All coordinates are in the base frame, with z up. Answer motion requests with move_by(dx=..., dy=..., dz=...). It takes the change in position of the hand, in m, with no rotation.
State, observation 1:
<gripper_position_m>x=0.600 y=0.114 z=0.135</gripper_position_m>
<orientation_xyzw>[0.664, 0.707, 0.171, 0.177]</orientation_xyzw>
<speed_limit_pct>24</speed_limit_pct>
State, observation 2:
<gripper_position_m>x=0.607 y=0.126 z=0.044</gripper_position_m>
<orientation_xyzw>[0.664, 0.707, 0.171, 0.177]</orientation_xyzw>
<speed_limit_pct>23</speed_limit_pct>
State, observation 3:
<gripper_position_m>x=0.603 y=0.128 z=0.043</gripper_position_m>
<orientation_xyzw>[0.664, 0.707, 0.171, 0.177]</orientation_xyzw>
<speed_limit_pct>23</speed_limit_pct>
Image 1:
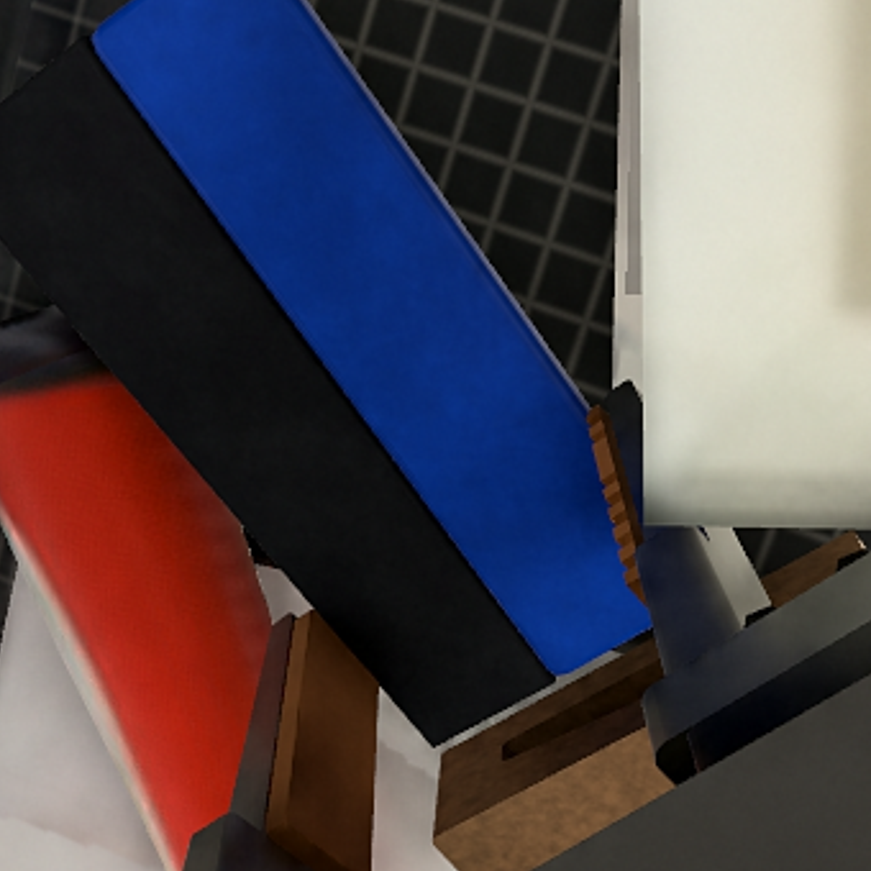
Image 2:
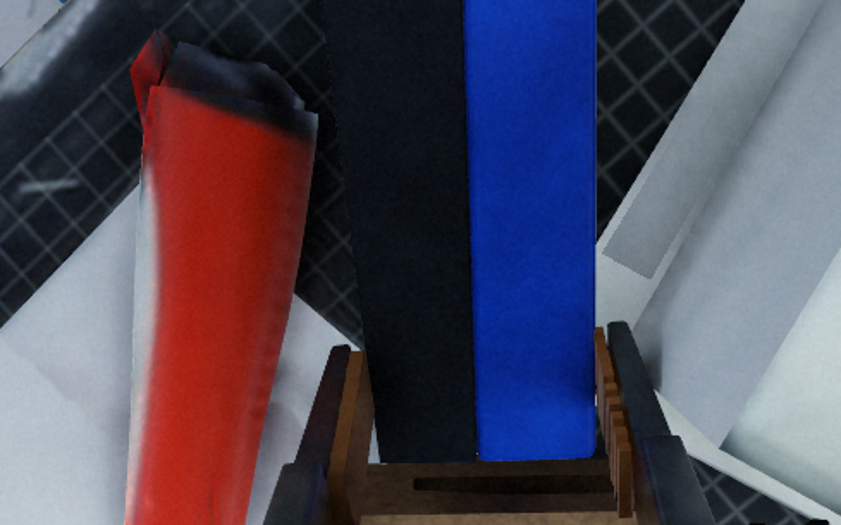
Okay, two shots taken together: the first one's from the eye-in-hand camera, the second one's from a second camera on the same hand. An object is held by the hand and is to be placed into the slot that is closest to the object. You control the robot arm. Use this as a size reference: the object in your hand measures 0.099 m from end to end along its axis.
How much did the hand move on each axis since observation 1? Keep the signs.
x=0.003 y=0.014 z=-0.092
